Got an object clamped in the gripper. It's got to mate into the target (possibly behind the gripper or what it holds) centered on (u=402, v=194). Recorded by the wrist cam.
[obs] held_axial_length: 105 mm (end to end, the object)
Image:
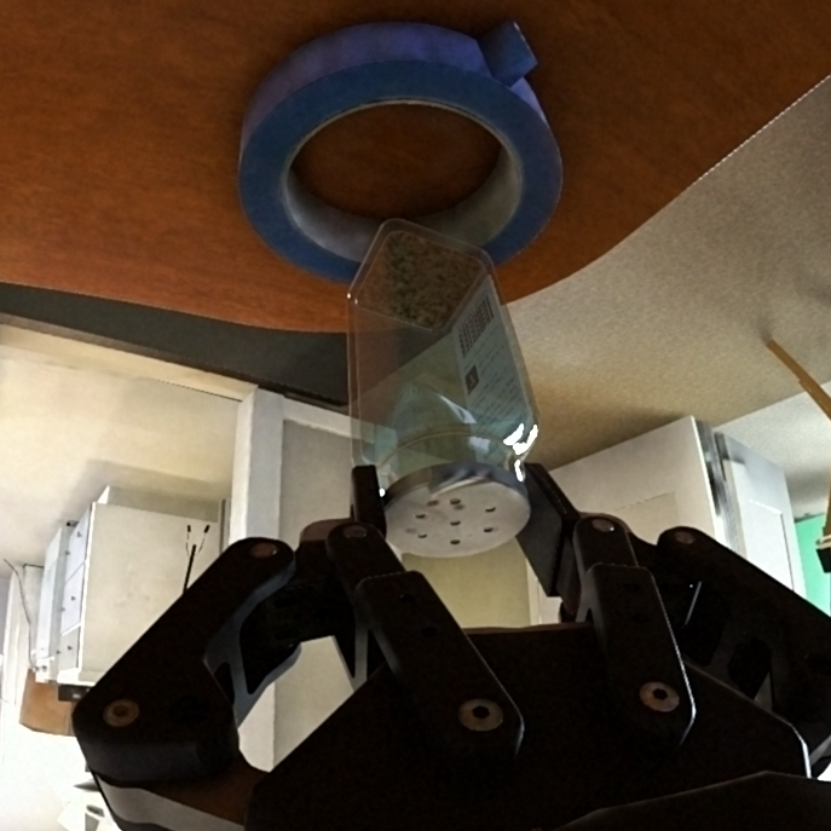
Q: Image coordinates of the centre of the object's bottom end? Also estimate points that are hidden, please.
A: (416, 274)

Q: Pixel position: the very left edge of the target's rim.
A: (288, 208)

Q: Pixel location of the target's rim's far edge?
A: (410, 267)

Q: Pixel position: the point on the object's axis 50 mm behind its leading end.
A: (431, 368)

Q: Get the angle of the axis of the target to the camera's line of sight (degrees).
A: 42.6 deg

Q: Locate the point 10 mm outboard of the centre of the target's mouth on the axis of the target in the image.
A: (404, 214)

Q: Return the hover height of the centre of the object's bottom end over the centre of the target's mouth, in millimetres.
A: 8.6 mm

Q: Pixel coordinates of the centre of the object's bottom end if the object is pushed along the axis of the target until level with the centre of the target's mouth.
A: (414, 257)

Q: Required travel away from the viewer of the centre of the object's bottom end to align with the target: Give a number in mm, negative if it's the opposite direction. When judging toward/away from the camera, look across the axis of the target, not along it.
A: -33.1

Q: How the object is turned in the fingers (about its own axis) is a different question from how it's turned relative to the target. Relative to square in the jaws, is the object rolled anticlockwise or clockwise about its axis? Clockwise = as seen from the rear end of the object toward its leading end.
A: Clockwise

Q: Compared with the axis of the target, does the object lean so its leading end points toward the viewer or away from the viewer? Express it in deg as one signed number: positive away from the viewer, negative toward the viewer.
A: 14.3

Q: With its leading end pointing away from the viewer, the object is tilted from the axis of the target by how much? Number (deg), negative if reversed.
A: 14.3

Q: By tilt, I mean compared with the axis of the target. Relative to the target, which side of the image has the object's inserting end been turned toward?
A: Left

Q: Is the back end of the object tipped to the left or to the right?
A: right

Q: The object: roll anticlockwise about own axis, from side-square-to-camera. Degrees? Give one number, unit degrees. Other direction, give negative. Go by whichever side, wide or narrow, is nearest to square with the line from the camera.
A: -33.1
